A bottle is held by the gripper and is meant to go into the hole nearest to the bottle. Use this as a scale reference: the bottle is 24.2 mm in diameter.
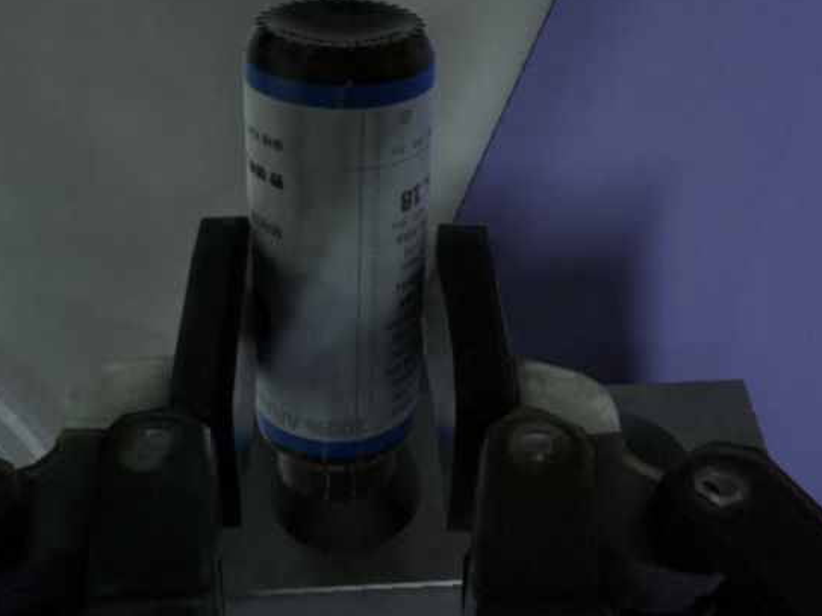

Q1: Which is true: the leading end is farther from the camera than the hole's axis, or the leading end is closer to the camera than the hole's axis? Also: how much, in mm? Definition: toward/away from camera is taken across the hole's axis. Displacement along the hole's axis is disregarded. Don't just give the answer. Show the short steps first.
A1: Leading end at (336, 461), hole at (345, 485)
Gap along the axis ≈ 10.3 mm
Pushed straight in, it lands at (339, 498)
Its miss has a component of 12.6 px closer to the camera
Scale that way ≈ 5.18 px/mm
Offset = 12.6 / 5.18 = 2.4 mm
=> 2.4 mm closer

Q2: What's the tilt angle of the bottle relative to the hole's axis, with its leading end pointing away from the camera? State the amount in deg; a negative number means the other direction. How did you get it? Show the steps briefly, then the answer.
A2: If it were straight, the bottle would be seen about 35° from end-on
It's seen about 50° from end-on
Its back end leans 50 - 35 = 15° farther from the camera, so its leading end points closer to the camera
=> -15

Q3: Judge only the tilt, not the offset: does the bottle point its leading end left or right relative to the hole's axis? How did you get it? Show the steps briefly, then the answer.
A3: Leading end at (336, 461)
50 mm back along its center line: (339, 168)
If it were straight, that would be at (314, 224)
The difference has a component of 30.0 px right
At about 7.84 px/mm, that's 30.0 / 7.84 = 3.8 mm
Its back end leans asin(3.8 / 50) = 4° that way, so its leading end points left
=> left

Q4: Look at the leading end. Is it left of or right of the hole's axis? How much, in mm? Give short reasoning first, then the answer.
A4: Leading end at (336, 461), hole at (345, 485)
Gap along the axis ≈ 10.3 mm
Pushed straight in, it lands at (339, 498)
Its miss has a component of 6.9 px left
Scale that way ≈ 6.15 px/mm
Offset = 6.9 / 6.15 = 1.1 mm
=> 1.1 mm left
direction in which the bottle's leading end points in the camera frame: [-0.04, 0.86, 0.51]
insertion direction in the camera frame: [0.01, 0.70, 0.71]
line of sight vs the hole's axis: 34°
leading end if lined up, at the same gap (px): (342, 448)
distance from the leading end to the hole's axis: 2.7 mm
